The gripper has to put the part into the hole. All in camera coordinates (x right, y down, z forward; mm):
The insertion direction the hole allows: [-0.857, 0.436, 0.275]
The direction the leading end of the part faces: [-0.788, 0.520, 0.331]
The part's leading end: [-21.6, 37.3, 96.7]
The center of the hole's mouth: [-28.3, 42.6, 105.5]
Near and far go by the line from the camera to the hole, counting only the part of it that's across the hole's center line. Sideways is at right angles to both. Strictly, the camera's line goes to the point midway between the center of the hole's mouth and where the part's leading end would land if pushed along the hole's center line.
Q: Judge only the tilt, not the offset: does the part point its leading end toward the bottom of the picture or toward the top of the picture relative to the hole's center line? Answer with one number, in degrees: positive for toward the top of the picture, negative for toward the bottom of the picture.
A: -4.9
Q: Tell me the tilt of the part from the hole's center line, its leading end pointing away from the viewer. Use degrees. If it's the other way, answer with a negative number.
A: 5.0
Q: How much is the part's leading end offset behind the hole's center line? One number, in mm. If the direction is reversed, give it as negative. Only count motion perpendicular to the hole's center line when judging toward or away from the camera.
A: -6.4
